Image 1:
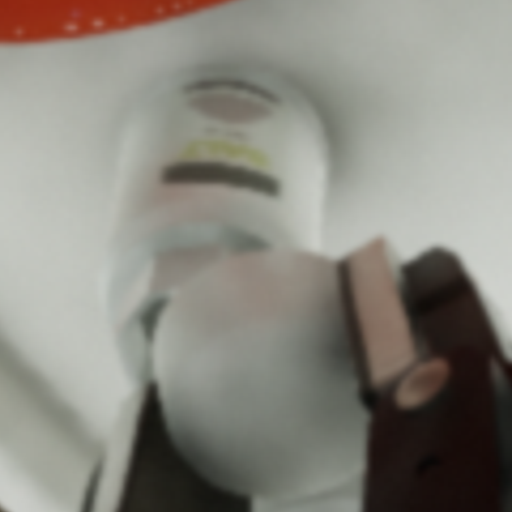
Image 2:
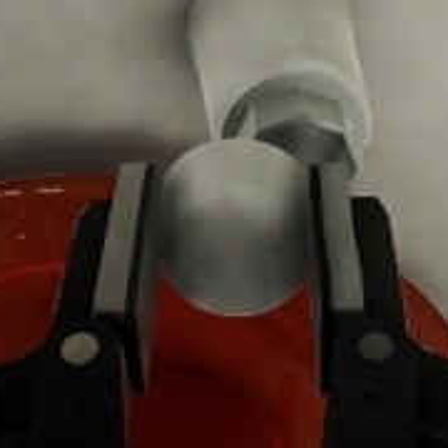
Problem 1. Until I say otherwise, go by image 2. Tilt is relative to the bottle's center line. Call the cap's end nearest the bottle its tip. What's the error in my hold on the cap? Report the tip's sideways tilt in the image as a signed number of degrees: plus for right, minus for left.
5°

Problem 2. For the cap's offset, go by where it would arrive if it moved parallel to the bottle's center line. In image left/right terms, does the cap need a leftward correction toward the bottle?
No

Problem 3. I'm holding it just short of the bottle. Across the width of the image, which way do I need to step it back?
To the right.

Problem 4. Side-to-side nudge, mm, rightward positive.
14.1 mm

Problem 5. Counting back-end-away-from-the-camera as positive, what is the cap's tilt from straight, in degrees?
-4 degrees

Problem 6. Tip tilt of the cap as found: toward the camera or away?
As found, the tip is tilted 4° away from the camera.

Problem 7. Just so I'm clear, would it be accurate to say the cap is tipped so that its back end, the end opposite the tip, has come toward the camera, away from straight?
Yes
